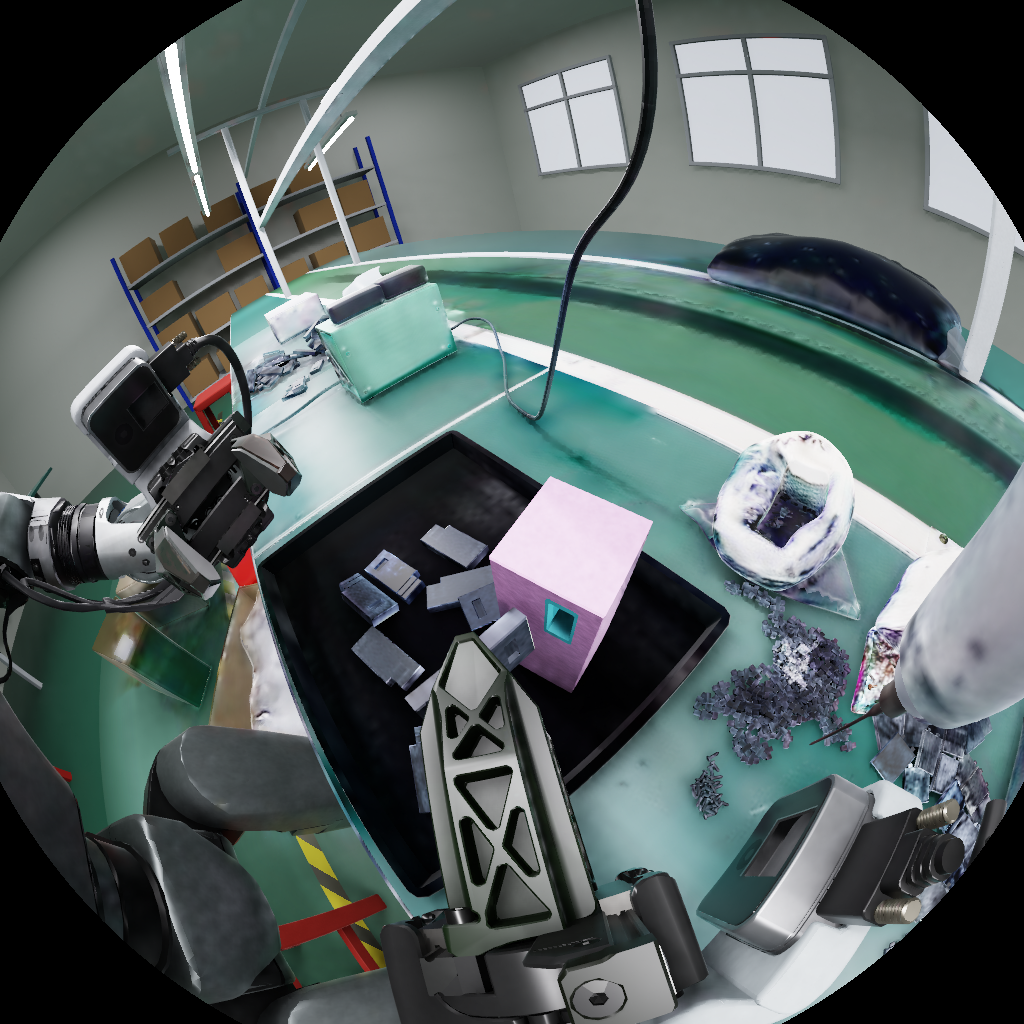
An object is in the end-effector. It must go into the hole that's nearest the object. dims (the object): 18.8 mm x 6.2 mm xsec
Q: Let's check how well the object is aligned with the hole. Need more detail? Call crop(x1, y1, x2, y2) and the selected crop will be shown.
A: crop(390, 500, 670, 780)
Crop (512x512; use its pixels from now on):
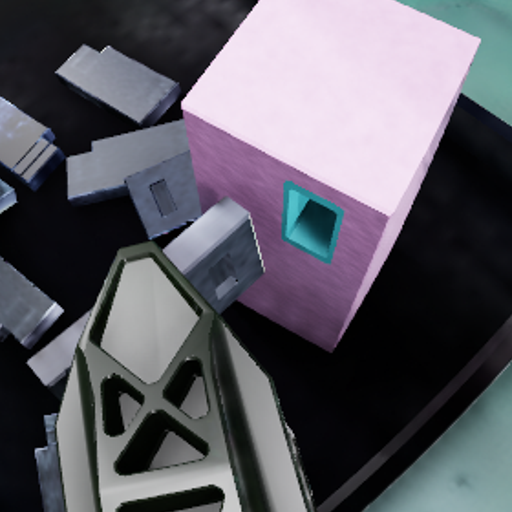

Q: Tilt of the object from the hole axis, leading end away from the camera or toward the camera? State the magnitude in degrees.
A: 1° away

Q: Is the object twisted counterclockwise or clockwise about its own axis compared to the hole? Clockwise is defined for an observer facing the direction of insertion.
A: Counterclockwise

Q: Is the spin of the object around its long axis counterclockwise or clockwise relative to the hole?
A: Counterclockwise

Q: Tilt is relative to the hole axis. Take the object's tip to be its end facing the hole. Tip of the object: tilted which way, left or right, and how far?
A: 14° to the right

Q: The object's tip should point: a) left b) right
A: a

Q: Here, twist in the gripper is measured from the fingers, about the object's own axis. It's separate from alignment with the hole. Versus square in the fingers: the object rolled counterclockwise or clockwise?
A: Counterclockwise

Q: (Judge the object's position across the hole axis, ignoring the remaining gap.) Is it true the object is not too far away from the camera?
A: No
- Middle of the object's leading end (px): [246, 235]
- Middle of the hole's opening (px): [309, 226]
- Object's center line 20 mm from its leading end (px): [159, 312]
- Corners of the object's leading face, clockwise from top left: [224, 194], [251, 213], [266, 272], [242, 253]
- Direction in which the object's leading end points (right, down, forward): [0.72, -0.54, 0.45]
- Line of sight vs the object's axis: 73°
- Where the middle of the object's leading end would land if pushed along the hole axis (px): [259, 216]
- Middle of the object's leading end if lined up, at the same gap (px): [296, 246]
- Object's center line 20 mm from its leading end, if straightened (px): [181, 331]
